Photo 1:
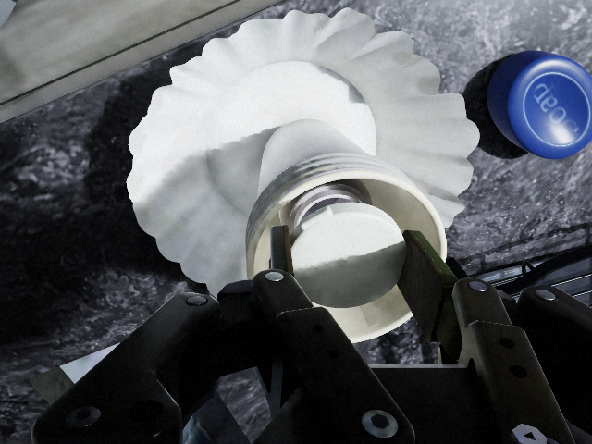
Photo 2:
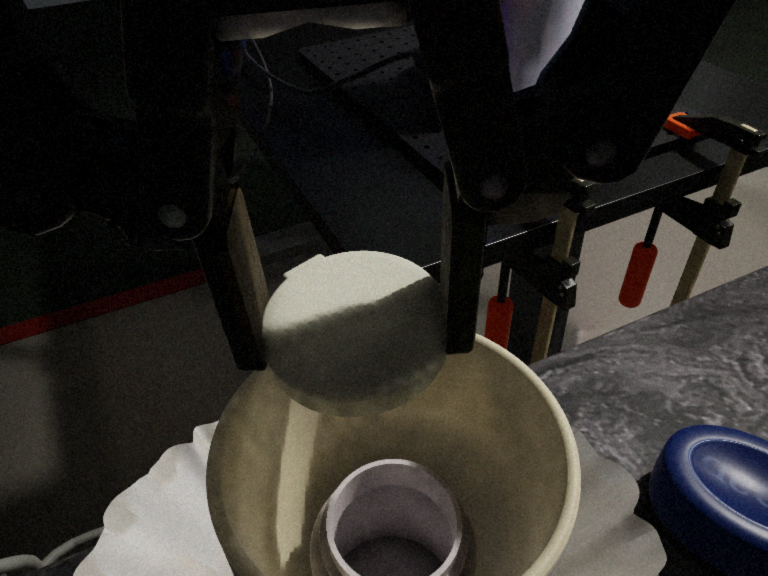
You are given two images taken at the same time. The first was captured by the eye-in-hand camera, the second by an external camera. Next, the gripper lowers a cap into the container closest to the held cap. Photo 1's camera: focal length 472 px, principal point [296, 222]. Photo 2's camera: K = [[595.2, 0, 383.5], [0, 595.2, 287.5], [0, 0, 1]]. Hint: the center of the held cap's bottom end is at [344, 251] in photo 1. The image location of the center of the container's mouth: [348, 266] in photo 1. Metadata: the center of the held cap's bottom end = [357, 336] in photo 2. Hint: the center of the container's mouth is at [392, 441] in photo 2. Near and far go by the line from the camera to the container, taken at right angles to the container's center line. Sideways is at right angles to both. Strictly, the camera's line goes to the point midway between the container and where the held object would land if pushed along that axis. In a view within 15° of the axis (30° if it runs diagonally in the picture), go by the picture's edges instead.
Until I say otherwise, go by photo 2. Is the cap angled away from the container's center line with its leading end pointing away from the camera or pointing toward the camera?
Away

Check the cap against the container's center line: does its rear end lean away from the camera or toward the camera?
Toward

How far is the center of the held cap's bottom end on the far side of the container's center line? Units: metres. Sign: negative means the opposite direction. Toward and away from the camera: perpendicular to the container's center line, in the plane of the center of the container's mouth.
+0.0175

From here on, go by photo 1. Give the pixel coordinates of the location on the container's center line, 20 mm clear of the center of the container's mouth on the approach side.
[359, 293]

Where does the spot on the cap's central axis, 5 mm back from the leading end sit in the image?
[346, 260]

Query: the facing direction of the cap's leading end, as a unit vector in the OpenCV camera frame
[-0.06, -0.55, 0.83]

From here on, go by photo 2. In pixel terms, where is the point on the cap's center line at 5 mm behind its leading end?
[355, 323]

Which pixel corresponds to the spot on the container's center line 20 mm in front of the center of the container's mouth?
[390, 385]

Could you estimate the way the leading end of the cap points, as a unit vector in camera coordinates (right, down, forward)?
[0.07, 0.67, 0.74]

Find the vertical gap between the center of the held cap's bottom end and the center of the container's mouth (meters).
0.0178

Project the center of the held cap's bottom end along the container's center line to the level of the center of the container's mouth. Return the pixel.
[362, 385]

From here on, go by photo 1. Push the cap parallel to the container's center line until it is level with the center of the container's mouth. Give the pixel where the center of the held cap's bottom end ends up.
[335, 230]
